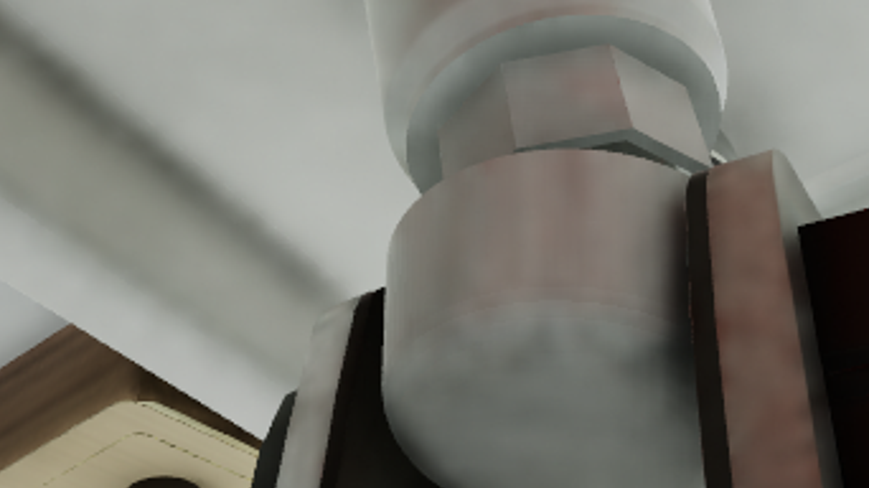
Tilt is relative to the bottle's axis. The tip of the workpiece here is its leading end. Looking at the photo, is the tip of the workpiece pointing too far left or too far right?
It's pointing too far right.
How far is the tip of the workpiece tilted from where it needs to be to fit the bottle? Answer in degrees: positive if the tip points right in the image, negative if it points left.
+11°
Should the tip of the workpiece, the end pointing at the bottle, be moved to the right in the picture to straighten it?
No
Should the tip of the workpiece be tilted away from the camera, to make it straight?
No
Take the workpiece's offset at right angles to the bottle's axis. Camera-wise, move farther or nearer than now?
Farther
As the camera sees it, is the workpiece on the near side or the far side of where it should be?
the near side
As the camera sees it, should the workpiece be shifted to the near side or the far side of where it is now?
the far side
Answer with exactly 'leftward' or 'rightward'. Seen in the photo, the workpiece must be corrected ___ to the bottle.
rightward
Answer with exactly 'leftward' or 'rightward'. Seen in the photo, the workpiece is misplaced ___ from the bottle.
leftward
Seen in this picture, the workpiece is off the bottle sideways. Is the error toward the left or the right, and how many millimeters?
Toward the left, 2.0 mm
